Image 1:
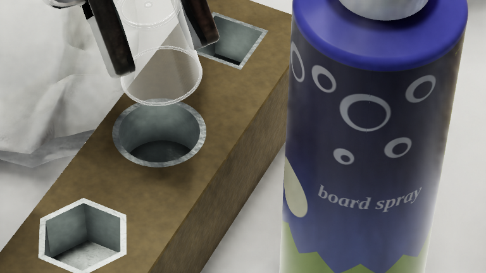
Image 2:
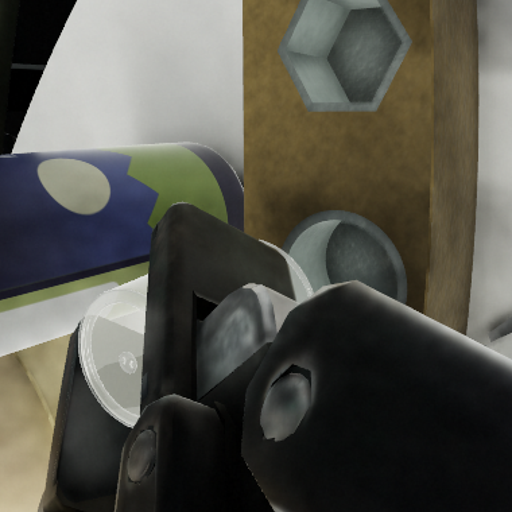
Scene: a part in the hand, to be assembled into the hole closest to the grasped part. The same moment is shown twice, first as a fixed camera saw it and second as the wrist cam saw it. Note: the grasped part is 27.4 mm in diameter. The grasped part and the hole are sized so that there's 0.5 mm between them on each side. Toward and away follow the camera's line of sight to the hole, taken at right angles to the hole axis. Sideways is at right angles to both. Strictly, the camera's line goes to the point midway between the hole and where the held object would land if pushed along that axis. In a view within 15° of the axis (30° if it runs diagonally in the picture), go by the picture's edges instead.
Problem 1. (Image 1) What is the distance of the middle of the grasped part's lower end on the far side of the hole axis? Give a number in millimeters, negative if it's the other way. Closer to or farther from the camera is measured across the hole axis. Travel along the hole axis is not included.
-2

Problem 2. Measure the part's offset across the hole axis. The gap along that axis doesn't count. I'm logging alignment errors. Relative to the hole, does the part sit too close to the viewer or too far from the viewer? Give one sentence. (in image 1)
It sits too close to the viewer.

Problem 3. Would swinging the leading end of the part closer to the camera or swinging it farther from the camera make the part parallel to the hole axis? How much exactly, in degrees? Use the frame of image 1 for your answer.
0°

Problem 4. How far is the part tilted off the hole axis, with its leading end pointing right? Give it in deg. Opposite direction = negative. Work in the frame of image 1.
6

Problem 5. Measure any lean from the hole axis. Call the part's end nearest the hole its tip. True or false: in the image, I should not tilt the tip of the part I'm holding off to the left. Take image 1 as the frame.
False

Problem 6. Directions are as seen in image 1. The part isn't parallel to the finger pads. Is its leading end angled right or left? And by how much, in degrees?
0°
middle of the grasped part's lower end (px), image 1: (161, 76)
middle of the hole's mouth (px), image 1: (159, 132)
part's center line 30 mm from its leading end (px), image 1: (149, 11)
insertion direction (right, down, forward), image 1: [-0.01, 0.68, 0.74]
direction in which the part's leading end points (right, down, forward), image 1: [0.09, 0.67, 0.74]
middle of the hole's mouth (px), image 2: (338, 283)
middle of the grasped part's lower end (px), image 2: (250, 311)
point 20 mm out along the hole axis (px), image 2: (291, 306)
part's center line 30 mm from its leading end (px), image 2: (140, 357)
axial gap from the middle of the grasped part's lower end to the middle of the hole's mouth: 30 mm
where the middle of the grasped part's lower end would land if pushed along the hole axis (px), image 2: (328, 276)
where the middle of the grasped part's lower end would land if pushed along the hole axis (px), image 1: (164, 136)

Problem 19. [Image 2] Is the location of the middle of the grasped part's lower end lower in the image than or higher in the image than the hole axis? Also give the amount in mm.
higher, 2 mm
